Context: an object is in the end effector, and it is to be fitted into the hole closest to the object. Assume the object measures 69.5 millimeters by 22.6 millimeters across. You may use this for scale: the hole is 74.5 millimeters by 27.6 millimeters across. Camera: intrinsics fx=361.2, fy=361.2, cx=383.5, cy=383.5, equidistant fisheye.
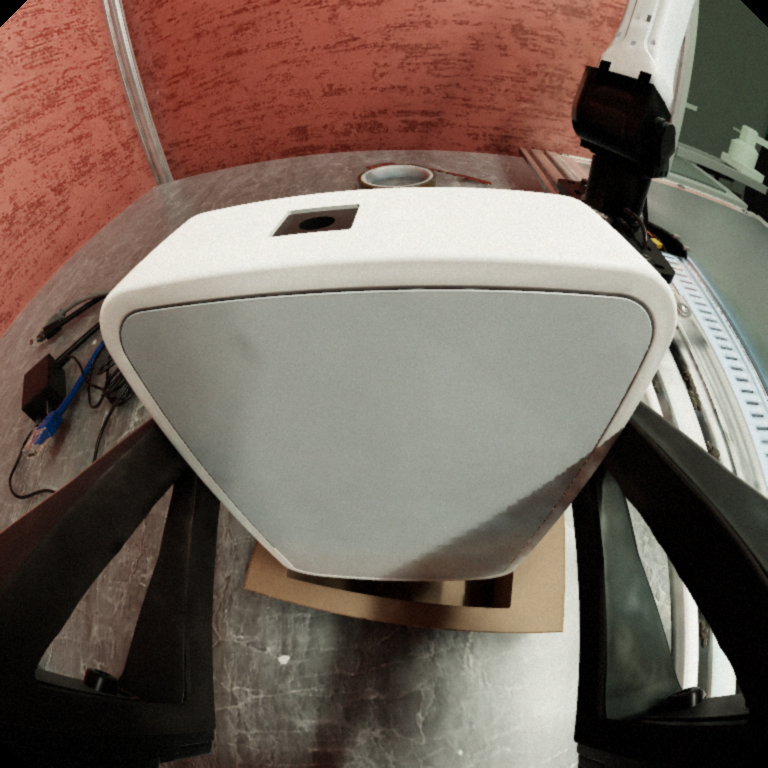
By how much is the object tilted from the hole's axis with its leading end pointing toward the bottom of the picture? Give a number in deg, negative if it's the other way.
+6.4
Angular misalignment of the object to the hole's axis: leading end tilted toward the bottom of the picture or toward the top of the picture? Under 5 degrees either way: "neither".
down
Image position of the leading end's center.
(399, 549)
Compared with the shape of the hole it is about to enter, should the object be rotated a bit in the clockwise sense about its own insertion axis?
Yes
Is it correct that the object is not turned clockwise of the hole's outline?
Yes
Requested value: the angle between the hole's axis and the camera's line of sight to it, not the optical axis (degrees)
10.6 degrees
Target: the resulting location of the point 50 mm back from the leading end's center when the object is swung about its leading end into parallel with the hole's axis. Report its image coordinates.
(391, 497)
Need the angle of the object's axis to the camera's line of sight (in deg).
18.5 degrees
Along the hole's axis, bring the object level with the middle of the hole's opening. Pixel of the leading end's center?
(399, 551)
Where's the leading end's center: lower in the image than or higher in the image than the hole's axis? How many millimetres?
higher, 2.6 mm
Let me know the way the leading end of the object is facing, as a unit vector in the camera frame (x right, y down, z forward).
[0.07, 0.70, 0.71]
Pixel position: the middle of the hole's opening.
(402, 558)
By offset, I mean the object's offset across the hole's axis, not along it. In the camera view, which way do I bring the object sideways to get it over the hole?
To the right
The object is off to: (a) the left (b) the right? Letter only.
a
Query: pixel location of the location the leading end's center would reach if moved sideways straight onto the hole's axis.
(401, 557)
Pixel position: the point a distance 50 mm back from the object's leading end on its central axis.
(392, 472)
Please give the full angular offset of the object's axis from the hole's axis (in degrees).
6.4 degrees
